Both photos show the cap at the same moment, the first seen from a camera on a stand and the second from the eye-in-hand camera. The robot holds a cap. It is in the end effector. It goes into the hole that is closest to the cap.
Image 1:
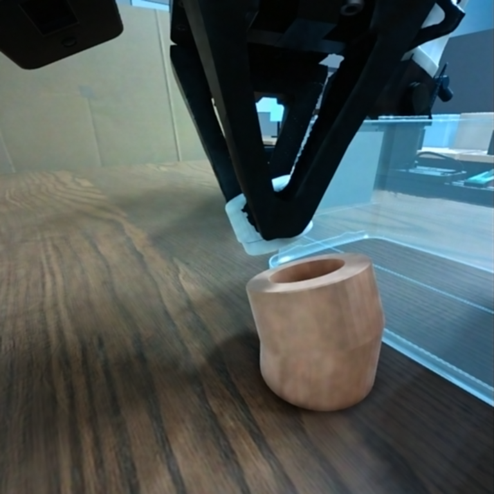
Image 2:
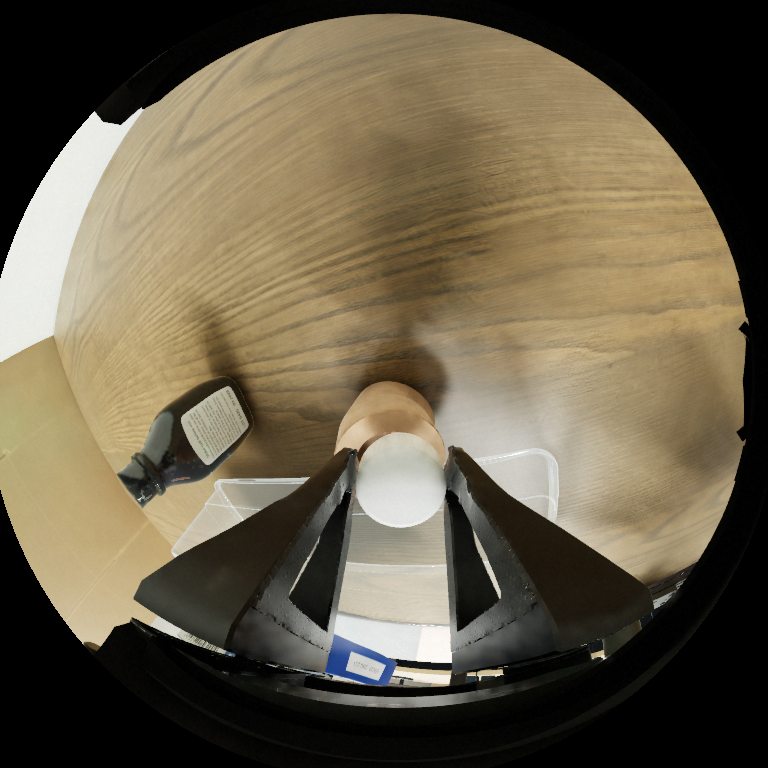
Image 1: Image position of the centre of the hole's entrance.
(305, 270)
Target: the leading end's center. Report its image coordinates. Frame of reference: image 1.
(279, 237)
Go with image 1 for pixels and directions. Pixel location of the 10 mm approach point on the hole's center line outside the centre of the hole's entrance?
(300, 246)
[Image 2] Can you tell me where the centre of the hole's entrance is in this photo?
(390, 463)
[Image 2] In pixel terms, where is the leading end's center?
(400, 468)
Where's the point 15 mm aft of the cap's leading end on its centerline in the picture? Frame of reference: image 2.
(401, 483)
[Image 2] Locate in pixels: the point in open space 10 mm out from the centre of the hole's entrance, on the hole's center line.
(392, 475)
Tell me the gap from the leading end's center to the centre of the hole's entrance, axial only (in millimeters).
16
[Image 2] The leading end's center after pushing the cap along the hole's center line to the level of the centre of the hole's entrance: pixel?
(396, 449)
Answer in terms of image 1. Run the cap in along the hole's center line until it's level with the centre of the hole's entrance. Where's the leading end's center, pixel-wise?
(288, 274)
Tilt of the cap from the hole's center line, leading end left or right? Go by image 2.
right
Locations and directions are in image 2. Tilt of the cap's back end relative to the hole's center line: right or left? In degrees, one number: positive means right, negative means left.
-4
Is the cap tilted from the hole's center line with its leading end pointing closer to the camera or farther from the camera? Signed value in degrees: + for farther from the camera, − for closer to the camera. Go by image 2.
13
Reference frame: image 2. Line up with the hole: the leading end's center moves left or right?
left
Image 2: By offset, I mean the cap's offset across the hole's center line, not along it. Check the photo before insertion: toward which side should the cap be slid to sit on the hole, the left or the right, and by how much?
The left, 4 mm
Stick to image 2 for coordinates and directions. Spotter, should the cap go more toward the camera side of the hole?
No
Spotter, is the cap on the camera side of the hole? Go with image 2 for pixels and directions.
Yes
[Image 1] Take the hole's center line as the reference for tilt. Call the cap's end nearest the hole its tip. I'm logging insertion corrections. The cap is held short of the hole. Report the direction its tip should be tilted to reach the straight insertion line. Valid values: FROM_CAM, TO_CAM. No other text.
TO_CAM
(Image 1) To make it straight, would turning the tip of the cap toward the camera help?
Yes
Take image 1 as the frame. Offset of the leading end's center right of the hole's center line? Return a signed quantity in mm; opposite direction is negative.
-7
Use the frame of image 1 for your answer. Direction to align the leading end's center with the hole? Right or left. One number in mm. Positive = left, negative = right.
-7
